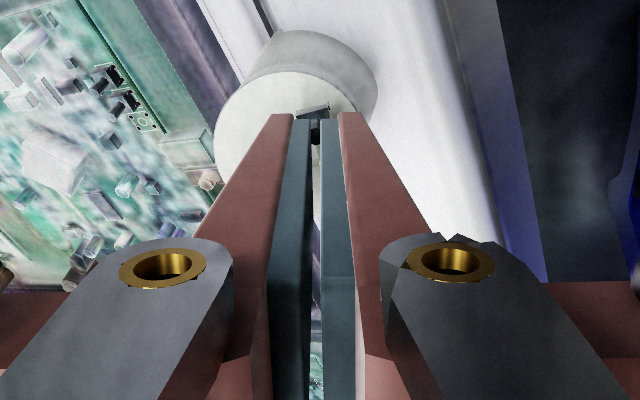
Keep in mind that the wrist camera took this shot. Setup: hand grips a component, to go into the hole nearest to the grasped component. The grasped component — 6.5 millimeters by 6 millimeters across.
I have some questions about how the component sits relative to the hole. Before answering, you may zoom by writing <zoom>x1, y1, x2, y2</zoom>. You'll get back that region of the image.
<zoom>200, 0, 420, 220</zoom>
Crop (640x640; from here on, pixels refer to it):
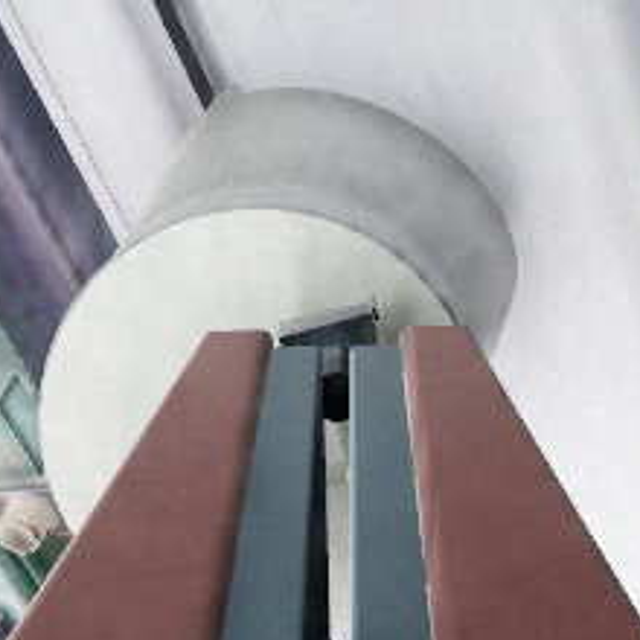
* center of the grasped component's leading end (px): (338,345)
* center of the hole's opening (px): (260,432)
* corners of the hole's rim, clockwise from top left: (169,382), (315,346), (351,482), (208,516)
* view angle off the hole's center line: 14°
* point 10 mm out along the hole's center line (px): (250,471)
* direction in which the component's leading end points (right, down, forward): [0.00, -0.41, 0.91]
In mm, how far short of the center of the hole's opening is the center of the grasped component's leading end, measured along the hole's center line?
Hard to tell when looking along the axis: roughly 0 to 9 mm. A side view would settle it.
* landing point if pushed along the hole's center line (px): (338,340)
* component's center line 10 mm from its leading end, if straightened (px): (334,377)
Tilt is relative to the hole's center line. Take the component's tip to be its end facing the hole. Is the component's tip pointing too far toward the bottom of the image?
No
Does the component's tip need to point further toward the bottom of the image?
Yes
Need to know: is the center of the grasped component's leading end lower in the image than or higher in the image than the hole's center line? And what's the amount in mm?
higher, 6 mm
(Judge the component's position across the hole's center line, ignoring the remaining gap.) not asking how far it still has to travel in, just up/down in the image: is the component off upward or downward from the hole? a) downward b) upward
b
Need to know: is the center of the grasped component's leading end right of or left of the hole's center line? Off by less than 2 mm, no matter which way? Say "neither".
right
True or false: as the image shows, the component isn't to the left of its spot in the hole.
True
